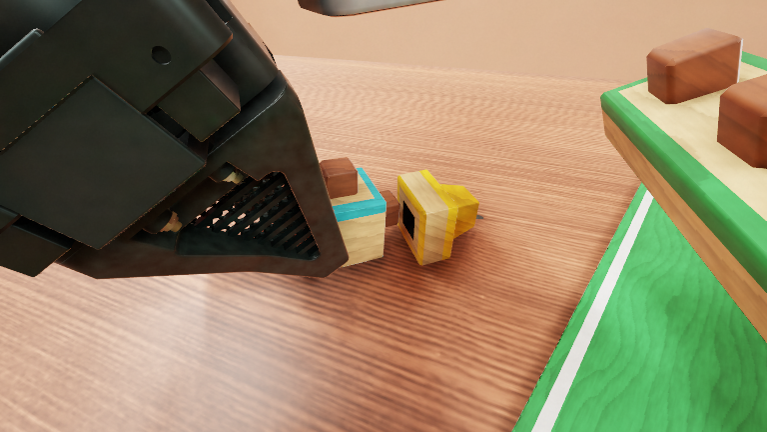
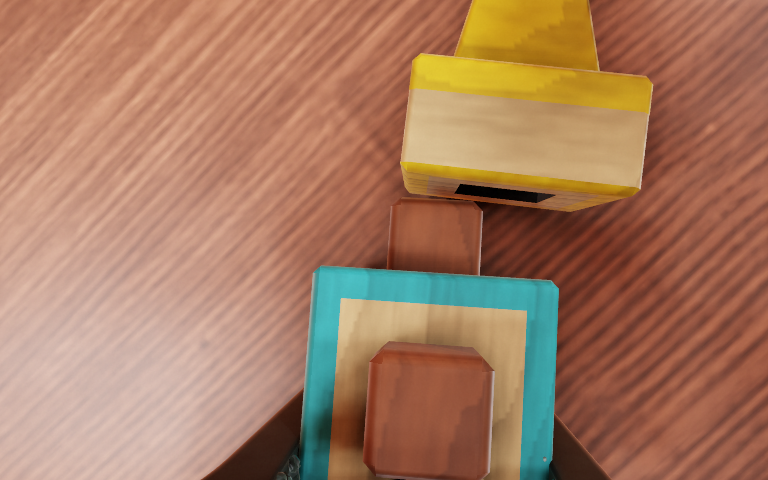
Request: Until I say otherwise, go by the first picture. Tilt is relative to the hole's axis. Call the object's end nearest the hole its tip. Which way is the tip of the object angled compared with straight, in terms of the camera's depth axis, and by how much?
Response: Away from the camera, 5°
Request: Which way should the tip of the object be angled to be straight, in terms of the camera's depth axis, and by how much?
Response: Toward the camera, 5°
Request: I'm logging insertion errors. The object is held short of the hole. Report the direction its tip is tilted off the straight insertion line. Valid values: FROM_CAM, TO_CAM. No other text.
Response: FROM_CAM
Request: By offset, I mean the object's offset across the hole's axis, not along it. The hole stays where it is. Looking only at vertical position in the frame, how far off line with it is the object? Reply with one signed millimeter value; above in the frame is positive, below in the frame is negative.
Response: +7.5 mm
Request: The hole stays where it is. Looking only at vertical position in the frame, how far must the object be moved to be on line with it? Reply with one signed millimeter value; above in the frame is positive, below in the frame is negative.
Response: -7.5 mm
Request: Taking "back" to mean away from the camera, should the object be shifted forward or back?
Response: forward
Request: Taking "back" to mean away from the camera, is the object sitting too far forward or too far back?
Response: too far back
